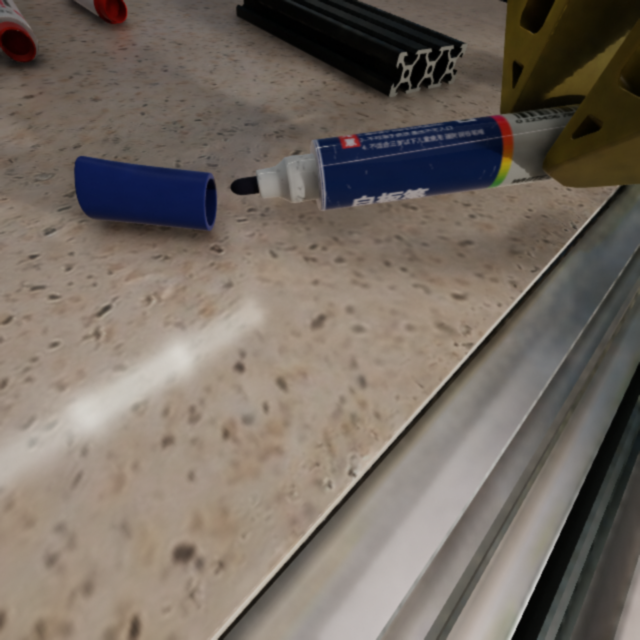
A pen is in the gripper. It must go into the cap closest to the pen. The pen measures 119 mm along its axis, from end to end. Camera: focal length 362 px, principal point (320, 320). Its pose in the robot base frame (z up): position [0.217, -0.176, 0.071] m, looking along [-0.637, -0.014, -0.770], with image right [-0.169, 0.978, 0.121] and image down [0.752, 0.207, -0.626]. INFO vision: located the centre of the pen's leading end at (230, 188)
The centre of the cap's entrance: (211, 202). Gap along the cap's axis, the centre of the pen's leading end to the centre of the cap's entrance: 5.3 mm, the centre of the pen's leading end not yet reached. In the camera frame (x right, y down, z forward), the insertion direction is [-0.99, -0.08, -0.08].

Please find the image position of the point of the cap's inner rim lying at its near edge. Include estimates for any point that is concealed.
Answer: (205, 202)
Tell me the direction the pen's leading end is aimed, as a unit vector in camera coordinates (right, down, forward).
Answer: [-0.99, 0.16, -0.07]
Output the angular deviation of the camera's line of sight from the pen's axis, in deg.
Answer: 83.7
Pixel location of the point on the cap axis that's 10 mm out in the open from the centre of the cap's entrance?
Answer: (247, 206)
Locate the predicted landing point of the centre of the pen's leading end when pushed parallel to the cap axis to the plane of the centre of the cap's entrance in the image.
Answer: (210, 186)
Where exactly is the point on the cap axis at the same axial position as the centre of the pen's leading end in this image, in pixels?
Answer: (230, 204)
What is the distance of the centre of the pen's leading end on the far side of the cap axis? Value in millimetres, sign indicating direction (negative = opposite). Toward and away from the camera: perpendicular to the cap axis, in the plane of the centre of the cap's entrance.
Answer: -1
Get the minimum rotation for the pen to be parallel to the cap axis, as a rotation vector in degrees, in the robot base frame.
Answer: [-9, -1, -10]
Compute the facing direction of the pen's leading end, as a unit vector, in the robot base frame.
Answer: [0.33, -0.93, -0.17]
